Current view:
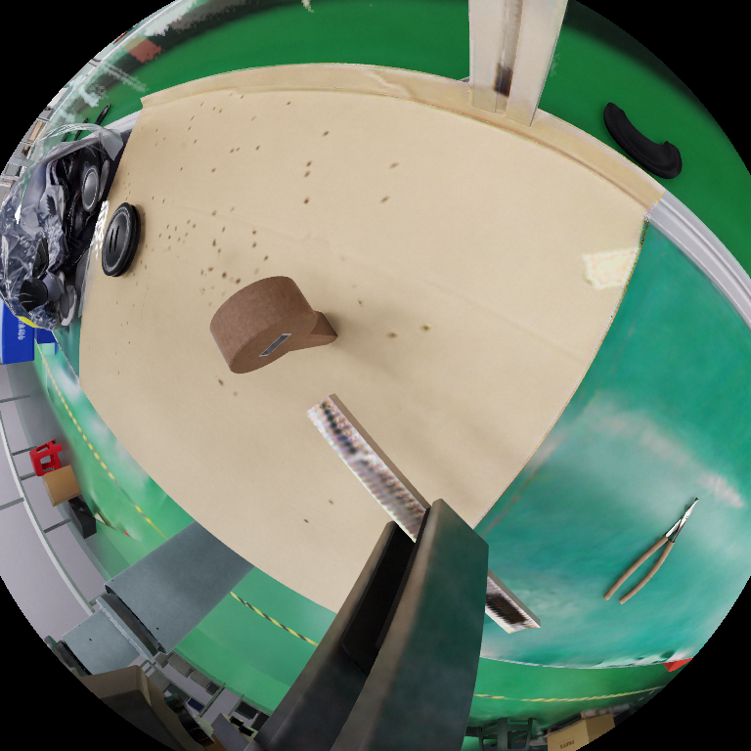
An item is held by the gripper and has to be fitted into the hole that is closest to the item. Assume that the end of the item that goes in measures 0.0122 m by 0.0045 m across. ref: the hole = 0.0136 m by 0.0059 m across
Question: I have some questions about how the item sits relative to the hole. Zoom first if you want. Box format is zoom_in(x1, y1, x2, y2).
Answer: zoom_in(140, 240, 460, 560)
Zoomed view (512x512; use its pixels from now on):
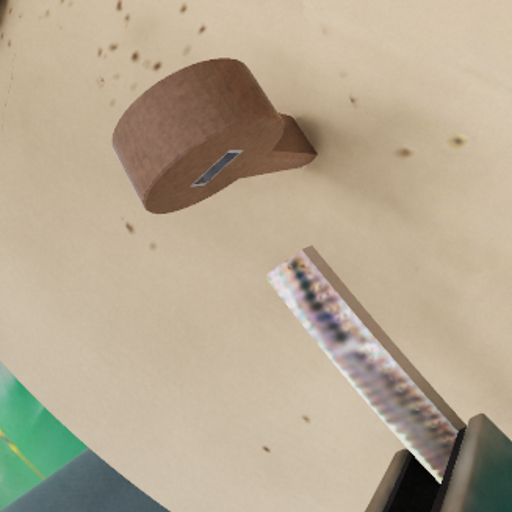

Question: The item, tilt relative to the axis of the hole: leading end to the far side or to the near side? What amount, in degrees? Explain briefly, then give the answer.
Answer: If it were straight, the item would be seen about 86° from end-on
It's seen about 82° from end-on
Its tail end leans 86 - 82 = 4° to the near side, so its leading end points to the far side
Final answer: 4° to the far side

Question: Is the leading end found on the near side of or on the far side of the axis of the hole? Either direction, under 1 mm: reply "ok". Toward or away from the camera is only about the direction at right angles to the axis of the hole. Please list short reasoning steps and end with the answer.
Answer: Leading end at (285, 257), hole at (216, 168)
Gap along the axis ≈ 30.4 mm
Pushed straight in, it lands at (214, 145)
Its miss has a component of 20.5 px to the near side
Scale that way ≈ 1.33 px/mm
Offset = 20.5 / 1.33 = 15.4 mm
Final answer: Near side

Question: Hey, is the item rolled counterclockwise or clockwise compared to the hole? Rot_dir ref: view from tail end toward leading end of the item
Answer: Counterclockwise

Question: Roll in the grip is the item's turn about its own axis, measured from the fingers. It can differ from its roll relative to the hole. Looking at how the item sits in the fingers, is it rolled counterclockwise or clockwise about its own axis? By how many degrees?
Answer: 6° clockwise

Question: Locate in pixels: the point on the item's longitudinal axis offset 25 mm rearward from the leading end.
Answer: (357, 348)

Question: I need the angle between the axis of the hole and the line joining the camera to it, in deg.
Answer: 72

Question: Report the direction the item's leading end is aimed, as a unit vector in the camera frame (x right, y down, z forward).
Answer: [-0.63, -0.77, 0.09]
